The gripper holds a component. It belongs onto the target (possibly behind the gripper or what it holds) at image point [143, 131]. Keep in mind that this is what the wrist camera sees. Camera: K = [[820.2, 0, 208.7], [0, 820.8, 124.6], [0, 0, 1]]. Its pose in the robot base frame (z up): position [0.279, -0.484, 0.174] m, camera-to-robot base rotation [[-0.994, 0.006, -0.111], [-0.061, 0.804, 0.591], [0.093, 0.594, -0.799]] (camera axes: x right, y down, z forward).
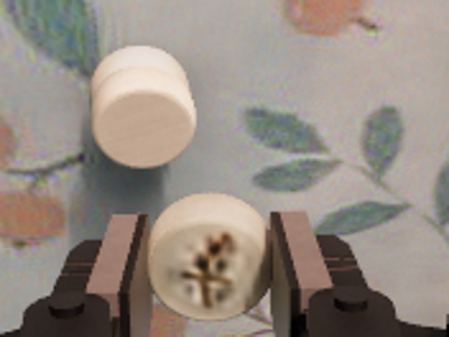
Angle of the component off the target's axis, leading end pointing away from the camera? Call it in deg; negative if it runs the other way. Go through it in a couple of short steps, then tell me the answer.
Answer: If it were straight, the component would be seen about 45° from end-on
It's seen about 33° from end-on
Its rear end leans 45 - 33 = 12° nearer to the camera, so its leading end points further from the camera
Final answer: +12
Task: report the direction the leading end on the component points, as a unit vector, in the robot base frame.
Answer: [-0.11, 0.20, -0.97]
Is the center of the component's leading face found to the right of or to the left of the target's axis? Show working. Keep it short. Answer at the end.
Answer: Leading end at (210, 243), target at (143, 131)
Gap along the axis ≈ 37.8 mm
Pushed straight on, it lands at (195, 129)
Its miss has a component of 51.1 px to the right
Scale that way ≈ 4.29 px/mm
Offset = 51.1 / 4.29 = 11.9 mm
Final answer: Right
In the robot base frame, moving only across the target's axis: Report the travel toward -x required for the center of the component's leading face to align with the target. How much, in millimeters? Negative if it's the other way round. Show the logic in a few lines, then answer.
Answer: Move to the right ≈ -11.9 mm, along [-0.99, -0.10, 0.00]
Move further from the camera ≈ -0.7 mm, along [-0.10, 0.99, 0.00]
x: -11.9 × -0.99 + -0.7 × -0.1 = 11.9 mm
Final answer: -11.9
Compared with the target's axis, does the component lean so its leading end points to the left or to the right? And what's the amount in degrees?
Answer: 5 deg right
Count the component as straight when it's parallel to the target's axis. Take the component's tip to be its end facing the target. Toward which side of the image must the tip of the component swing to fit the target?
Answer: Left
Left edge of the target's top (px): (92, 135)
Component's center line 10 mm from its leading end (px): (209, 272)
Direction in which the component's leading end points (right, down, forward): [0.01, -0.42, 0.91]
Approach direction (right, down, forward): [-0.09, -0.59, 0.80]
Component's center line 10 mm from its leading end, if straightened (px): (215, 281)
